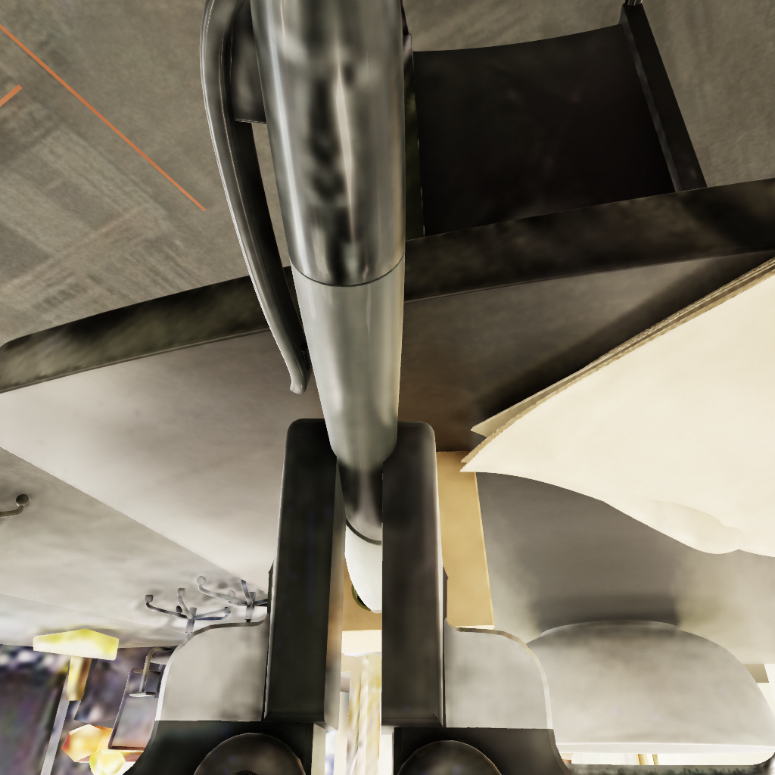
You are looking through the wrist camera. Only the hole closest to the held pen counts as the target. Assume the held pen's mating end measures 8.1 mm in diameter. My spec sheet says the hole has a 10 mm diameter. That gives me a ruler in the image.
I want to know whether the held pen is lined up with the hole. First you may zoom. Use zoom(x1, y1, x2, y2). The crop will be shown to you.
zoom(280, 540, 450, 710)
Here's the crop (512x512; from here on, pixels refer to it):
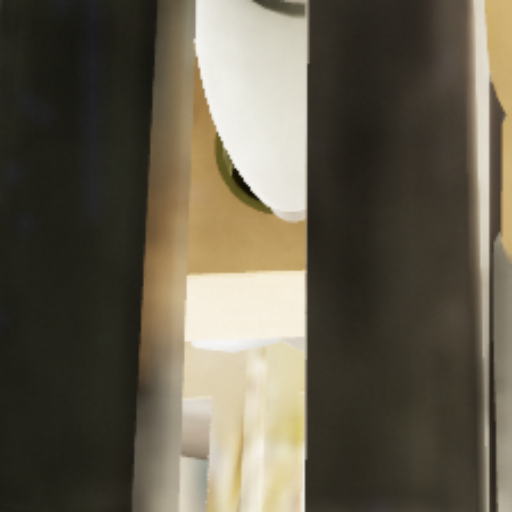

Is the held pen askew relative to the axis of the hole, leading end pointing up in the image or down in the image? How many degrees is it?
3° down

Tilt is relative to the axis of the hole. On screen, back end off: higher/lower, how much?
Higher, 3°

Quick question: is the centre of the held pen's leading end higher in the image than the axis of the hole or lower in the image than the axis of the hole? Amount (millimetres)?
5.6 mm lower
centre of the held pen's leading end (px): (293, 197)
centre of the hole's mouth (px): (282, 144)
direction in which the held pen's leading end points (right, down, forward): [0.01, 0.58, 0.82]
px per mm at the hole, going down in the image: 12.1
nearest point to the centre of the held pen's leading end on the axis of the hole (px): (280, 125)
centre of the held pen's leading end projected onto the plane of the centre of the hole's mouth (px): (295, 213)
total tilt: 3°
